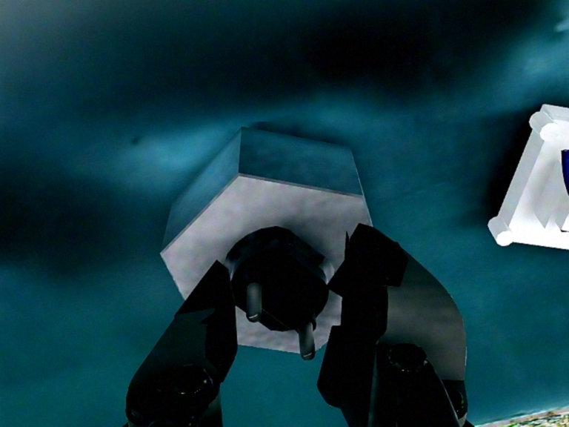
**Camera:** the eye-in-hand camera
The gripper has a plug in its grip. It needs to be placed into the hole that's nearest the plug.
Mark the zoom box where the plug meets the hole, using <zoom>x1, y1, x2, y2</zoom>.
<zoom>160, 160, 390, 390</zoom>
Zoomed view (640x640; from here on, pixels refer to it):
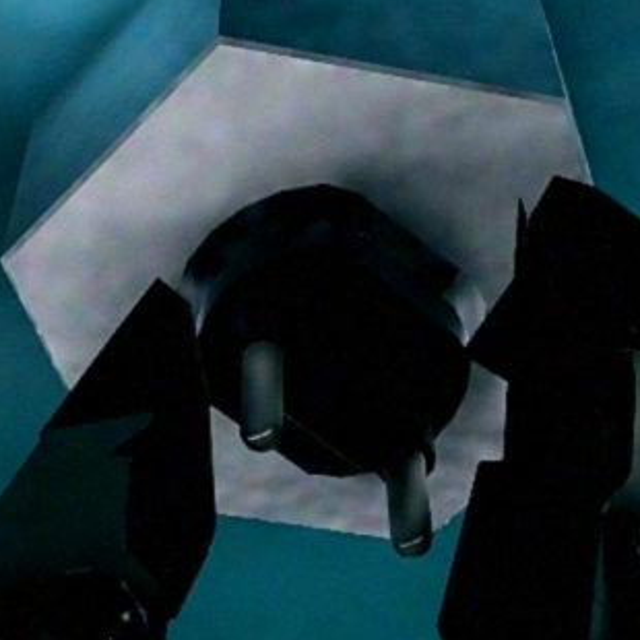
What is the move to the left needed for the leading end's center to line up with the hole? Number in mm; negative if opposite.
0.2
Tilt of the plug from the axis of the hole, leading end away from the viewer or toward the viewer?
away
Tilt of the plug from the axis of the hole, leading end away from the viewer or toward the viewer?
away
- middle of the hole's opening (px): [329, 316]
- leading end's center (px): [331, 334]
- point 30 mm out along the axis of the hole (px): [335, 506]
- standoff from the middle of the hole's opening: 3.3 mm
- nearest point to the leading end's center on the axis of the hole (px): [329, 334]
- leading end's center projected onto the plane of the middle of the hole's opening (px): [331, 316]
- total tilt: 5 degrees
